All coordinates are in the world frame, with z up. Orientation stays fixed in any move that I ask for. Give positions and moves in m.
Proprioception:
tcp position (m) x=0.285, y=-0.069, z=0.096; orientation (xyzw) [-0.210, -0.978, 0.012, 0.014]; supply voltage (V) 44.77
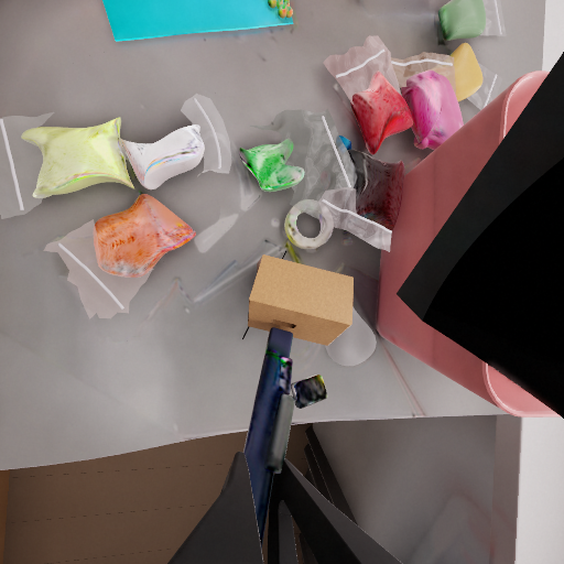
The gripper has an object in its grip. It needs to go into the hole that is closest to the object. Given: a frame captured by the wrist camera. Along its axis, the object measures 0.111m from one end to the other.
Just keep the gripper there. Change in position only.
x=0.000, y=0.000, z=0.000
